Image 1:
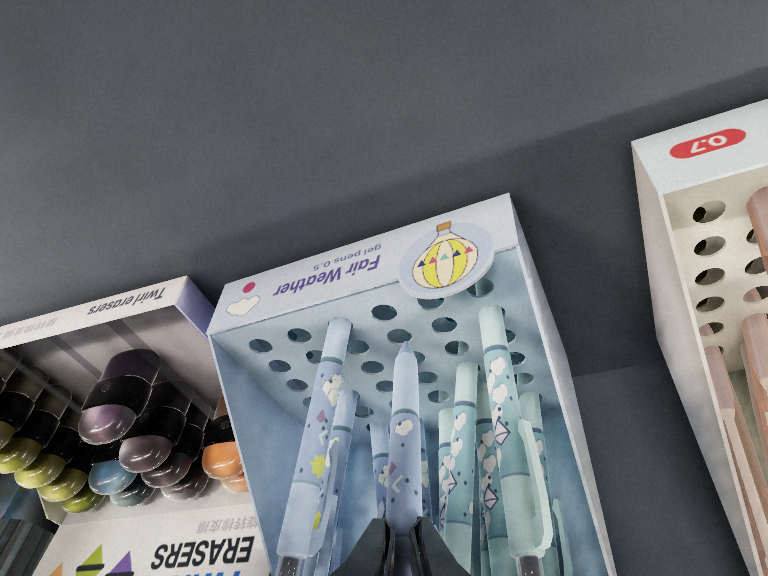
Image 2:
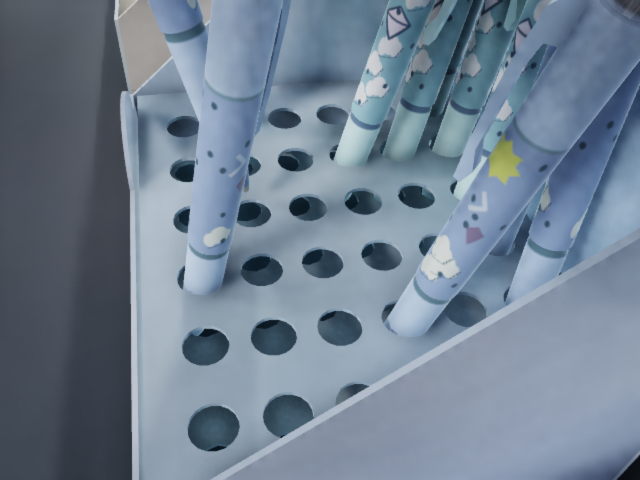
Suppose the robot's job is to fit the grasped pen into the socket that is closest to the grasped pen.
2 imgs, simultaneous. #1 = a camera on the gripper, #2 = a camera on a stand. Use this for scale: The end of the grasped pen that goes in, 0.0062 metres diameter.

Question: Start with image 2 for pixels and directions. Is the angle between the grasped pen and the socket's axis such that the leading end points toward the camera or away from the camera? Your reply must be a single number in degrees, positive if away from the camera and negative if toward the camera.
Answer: -5
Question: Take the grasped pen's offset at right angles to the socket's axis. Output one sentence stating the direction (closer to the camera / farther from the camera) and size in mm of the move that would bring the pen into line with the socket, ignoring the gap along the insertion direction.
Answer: Move it 4 mm closer to the camera.
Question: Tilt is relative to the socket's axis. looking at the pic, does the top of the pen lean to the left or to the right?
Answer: left
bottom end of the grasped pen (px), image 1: (406, 343)
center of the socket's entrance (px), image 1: (399, 336)
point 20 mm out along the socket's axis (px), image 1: (398, 371)
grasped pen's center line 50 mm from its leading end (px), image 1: (405, 419)
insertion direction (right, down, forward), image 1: [0.05, -0.69, 0.72]
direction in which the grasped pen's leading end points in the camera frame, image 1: [0.05, -0.48, 0.88]
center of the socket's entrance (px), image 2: (251, 213)
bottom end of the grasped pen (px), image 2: (245, 190)
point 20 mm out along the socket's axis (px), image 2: (249, 160)
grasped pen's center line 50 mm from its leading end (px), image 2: (185, 32)
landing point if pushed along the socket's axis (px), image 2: (246, 204)
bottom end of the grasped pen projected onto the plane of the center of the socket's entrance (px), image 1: (406, 333)
